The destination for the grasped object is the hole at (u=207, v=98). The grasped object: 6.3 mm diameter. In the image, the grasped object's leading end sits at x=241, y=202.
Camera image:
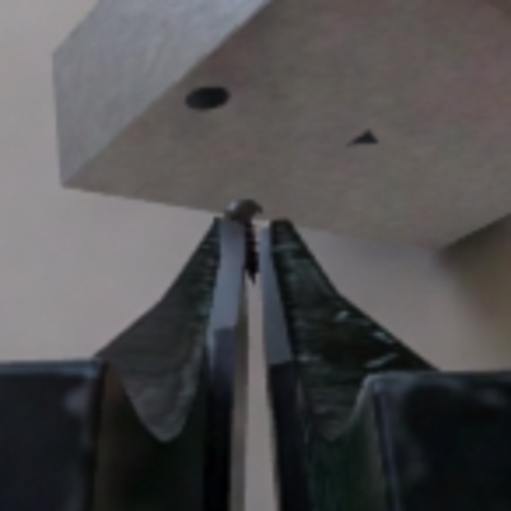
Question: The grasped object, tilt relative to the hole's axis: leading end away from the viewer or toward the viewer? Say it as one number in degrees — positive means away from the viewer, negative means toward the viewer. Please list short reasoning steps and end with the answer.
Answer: Leading end at x=241, y=202
10 mm back along its center line: x=251, y=266
If it were straight, that would be at x=250, y=262
The difference has a component of 5.0 px away from the viewer
At about 2.29 px/mm, that's 5.0 / 2.29 = 2.2 mm
Its rear end leans asin(2.2 / 10) = 13° that way, so its leading end points toward the viewer
Final answer: -13

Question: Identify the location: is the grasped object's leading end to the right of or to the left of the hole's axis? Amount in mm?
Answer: Right, 2.6 mm

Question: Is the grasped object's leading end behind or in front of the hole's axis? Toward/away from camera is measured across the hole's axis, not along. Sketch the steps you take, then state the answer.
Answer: Leading end at x=241, y=202, hole at x=207, y=98
Gap along the axis ≈ 12.6 mm
Pushed straight in, it lands at x=229, y=132
Its miss has a component of 36.5 px away from the viewer
Scale that way ≈ 3.17 px/mm
Offset = 36.5 / 3.17 = 11.5 mm
Final answer: Behind

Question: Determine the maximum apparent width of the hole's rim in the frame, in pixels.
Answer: 47 px

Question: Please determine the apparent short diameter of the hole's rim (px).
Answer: 24 px

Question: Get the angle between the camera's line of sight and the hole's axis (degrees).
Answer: 59°

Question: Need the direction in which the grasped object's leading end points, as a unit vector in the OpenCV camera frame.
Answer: [-0.16, -0.98, 0.14]

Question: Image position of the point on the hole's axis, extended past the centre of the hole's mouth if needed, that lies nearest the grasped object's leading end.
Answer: x=218, y=173

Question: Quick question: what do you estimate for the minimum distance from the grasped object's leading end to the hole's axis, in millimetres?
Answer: 11.8 mm
